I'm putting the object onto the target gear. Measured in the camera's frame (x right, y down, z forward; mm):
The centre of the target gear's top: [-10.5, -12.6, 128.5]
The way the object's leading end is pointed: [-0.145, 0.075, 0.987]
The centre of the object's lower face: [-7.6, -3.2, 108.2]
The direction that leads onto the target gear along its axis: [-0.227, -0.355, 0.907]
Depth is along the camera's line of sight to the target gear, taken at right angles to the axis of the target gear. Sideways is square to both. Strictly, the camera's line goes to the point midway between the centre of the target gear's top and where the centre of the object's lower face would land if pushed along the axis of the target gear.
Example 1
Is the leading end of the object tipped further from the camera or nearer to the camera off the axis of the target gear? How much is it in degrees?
further, 25°

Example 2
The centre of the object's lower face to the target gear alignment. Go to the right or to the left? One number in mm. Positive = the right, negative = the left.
2.6

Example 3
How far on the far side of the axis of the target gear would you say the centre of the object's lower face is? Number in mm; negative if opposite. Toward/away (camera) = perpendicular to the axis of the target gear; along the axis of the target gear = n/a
0.3
